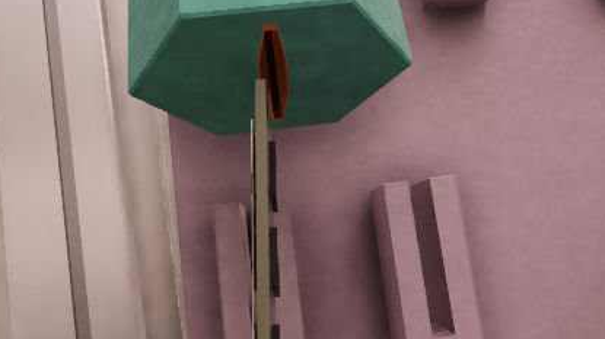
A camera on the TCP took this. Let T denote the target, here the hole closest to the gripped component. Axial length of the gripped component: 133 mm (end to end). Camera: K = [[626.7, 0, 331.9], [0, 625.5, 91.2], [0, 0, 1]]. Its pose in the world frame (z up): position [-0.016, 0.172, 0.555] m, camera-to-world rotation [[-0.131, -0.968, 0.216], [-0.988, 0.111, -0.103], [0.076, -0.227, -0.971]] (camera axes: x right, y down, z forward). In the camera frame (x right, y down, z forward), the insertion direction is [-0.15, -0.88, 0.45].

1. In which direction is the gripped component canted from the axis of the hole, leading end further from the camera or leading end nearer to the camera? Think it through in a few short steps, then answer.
If it were straight, the gripped component would be seen about 65° from end-on
It's seen about 67° from end-on
Its tail end leans 67 - 65 = 2° further from the camera, so its leading end points nearer to the camera
Final answer: nearer

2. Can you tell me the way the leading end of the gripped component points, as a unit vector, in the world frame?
[0.98, -0.08, -0.21]

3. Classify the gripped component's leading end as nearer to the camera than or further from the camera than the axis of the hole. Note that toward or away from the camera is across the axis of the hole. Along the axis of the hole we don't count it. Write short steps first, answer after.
Leading end at (265, 119), hole at (274, 80)
Gap along the axis ≈ 6.6 mm
Pushed straight in, it lands at (261, 85)
Its miss has a component of 4.4 px further from the camera
Scale that way ≈ 2.65 px/mm
Offset = 4.4 / 2.65 = 1.7 mm
Final answer: further

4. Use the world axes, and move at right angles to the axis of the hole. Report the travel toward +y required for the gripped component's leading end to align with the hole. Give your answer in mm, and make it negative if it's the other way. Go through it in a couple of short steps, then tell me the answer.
Move to the right ≈ 2.3 mm, along [0.00, -1.00, 0.00]
Move further from the camera ≈ -1.6 mm, along [-0.25, 0.00, -0.97]
y: 2.3 × -1.0 + -1.6 × 0.0 = -2.3 mm
Final answer: -2.3

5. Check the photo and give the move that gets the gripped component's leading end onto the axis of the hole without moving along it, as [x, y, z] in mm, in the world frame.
[0.4, -2.3, 1.6]

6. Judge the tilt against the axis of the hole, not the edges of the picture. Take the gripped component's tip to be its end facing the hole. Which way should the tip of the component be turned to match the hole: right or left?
Left

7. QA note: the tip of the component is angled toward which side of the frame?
Right
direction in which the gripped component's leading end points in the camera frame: [-0.06, -0.91, 0.42]
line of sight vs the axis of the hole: 62 degrees
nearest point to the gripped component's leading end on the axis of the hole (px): (278, 113)
